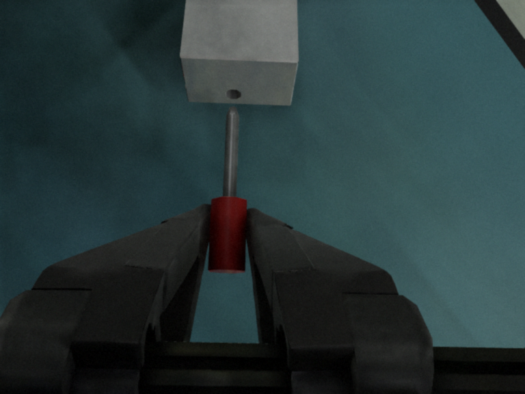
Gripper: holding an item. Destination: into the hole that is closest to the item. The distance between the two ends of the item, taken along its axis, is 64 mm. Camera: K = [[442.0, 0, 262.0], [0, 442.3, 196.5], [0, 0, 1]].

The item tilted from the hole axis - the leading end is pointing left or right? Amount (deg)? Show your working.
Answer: Leading end at [233, 107]
50 mm back along its center line: [228, 232]
If it were straight, that would be at [227, 227]
The difference has a component of 1.2 px right
At about 2.81 px/mm, that's 1.2 / 2.81 = 0.4 mm
Its back end leans asin(0.4 / 50) = 0° that way
Answer: 0°

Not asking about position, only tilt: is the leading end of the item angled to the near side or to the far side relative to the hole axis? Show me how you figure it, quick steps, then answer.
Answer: If it were straight, the item would be seen about 55° from end-on
It's seen about 64° from end-on
Its back end leans 64 - 55 = 9° to the far side, so its leading end points to the near side
Answer: Near side

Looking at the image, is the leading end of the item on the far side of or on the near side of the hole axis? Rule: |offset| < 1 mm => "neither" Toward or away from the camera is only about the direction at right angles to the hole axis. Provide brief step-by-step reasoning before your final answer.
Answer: Leading end at [233, 107], hole at [233, 94]
Gap along the axis ≈ 11.4 mm
Pushed straight in, it lands at [234, 83]
Its miss has a component of 10.5 px to the near side
Scale that way ≈ 1.51 px/mm
Offset = 10.5 / 1.51 = 7.0 mm
Answer: Near side

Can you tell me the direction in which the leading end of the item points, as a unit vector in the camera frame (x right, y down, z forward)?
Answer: [0.02, -0.97, 0.26]

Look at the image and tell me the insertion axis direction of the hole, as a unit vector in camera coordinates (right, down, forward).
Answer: [0.01, -0.92, 0.40]
